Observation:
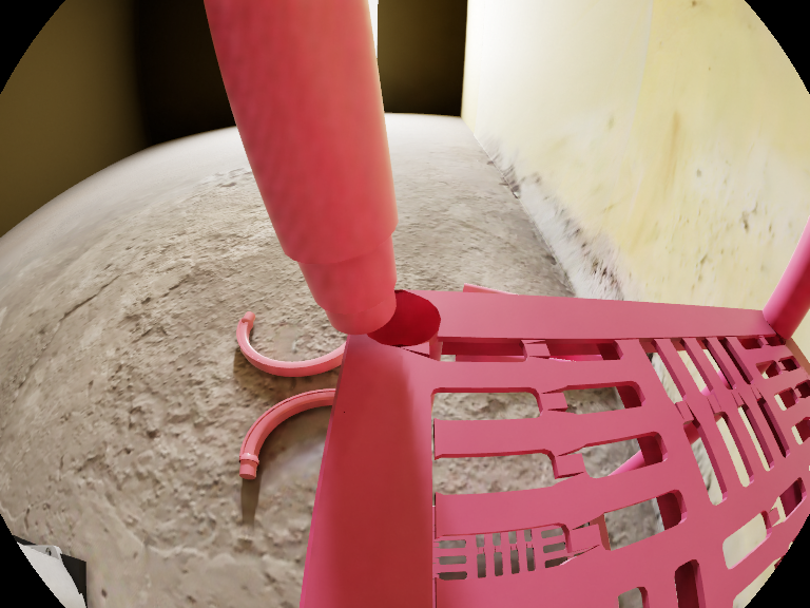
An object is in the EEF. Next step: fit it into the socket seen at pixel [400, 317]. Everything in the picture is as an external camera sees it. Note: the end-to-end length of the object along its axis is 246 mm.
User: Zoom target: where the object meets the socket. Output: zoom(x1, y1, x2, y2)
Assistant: zoom(170, 40, 550, 420)
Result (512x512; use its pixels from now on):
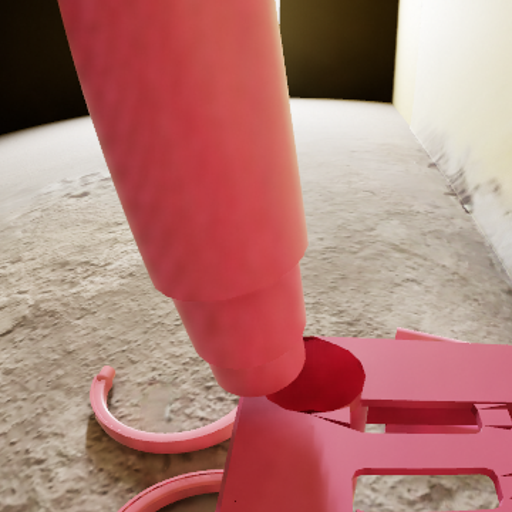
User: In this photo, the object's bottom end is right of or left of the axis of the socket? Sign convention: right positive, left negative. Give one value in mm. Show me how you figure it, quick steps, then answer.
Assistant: Lower end at (258, 359), socket at (311, 374)
Gap along the axis ≈ 4.3 mm
Pushed straight in, it lands at (259, 376)
Its miss has a component of 51.3 px left
Scale that way ≈ 5.1 px/mm
Offset = 51.3 / 5.1 = 10.1 mm
Final answer: -10.1
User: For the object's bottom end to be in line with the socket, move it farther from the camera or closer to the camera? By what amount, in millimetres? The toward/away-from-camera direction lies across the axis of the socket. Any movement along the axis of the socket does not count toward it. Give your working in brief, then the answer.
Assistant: Lower end at (258, 359), socket at (311, 374)
Gap along the axis ≈ 4.3 mm
Pushed straight in, it lands at (259, 376)
Its miss has a component of 0.6 px closer to the camera
Scale that way ≈ 3.43 px/mm
Offset = 0.6 / 3.43 = 0.2 mm
Final answer: 0.2 mm farther
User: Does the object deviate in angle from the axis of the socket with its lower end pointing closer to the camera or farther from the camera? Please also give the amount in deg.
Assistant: 7° farther
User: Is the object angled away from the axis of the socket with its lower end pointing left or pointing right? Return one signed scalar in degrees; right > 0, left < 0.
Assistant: +8
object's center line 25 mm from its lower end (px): (226, 247)
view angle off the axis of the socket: 48°
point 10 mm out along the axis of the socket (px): (311, 333)
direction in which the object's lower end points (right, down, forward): [0.10, 0.68, 0.73]
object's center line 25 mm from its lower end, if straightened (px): (249, 236)
